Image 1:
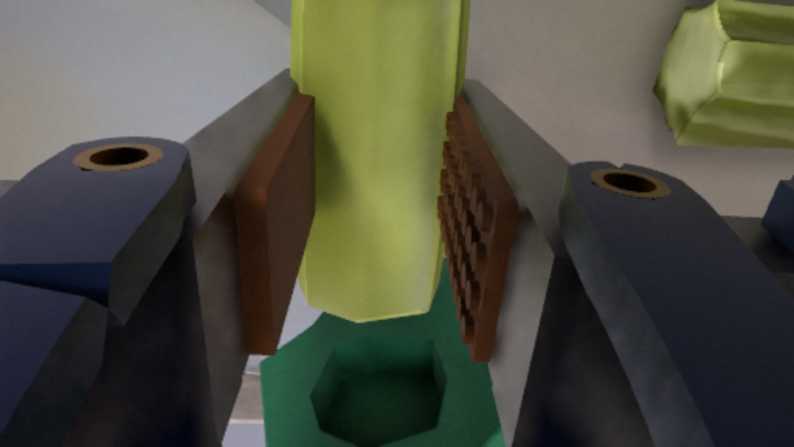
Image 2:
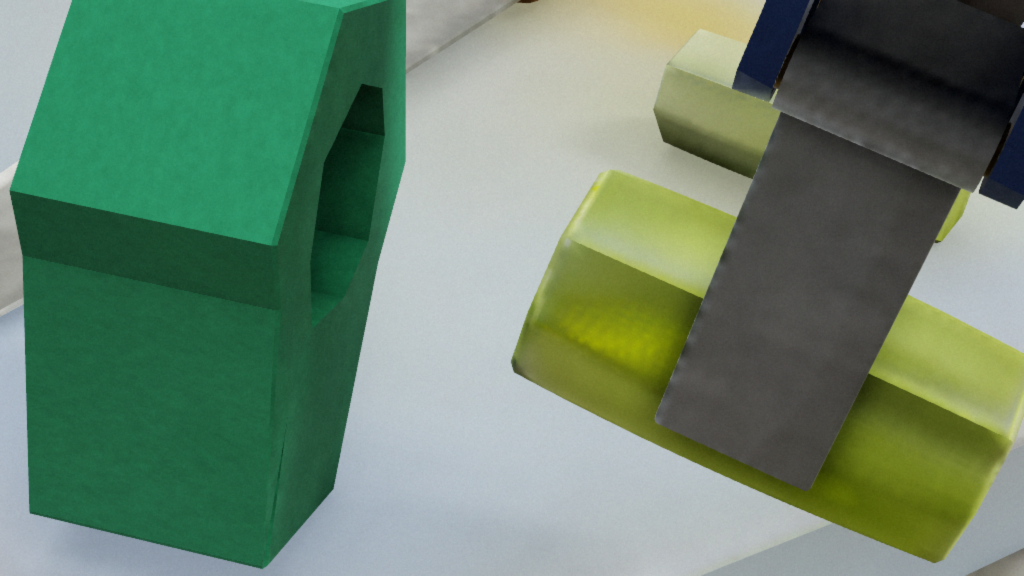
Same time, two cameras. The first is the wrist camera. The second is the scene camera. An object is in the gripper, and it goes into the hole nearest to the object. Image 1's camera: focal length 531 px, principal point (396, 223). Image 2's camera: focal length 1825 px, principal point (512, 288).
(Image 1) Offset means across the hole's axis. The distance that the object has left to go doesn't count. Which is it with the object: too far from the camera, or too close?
Too far from the camera, 2.7 mm.
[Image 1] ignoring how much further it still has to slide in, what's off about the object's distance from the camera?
it's too far
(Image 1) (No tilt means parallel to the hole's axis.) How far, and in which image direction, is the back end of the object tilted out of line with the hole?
8° to the right
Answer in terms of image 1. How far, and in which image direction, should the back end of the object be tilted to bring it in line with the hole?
8° to the left
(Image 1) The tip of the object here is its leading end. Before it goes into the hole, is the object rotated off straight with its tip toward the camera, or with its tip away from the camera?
It's rotated with its tip toward the camera.
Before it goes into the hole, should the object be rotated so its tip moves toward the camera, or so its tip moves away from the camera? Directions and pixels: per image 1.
It should be rotated so its tip moves away from the camera.
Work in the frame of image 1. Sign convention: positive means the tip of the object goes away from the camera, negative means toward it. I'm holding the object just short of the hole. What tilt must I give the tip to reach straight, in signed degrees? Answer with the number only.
12
